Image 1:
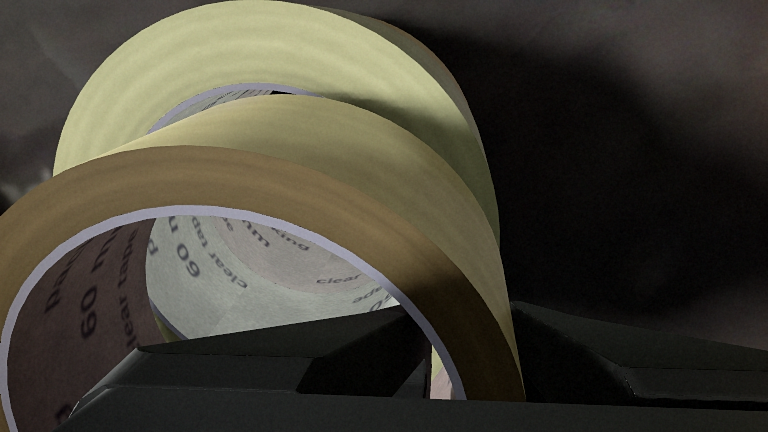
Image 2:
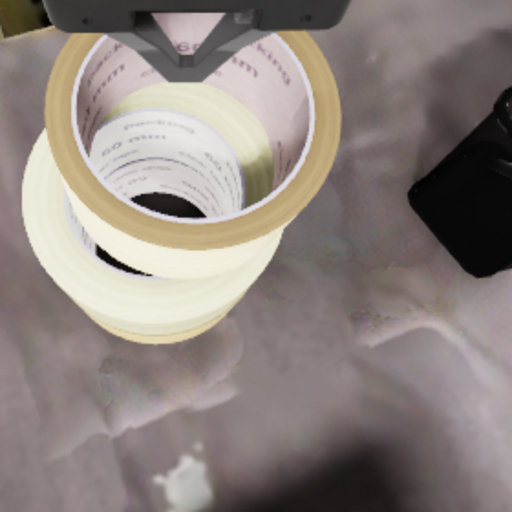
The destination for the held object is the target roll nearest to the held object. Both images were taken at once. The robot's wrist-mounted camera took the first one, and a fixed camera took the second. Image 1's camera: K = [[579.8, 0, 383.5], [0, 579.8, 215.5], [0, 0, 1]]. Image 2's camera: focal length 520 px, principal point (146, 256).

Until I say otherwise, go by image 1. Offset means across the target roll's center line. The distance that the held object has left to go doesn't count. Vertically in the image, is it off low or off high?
Low

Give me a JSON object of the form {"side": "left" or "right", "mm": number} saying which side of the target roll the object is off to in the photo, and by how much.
{"side": "right", "mm": 9}

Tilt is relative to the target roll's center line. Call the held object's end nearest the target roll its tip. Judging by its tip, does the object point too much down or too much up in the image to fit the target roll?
up
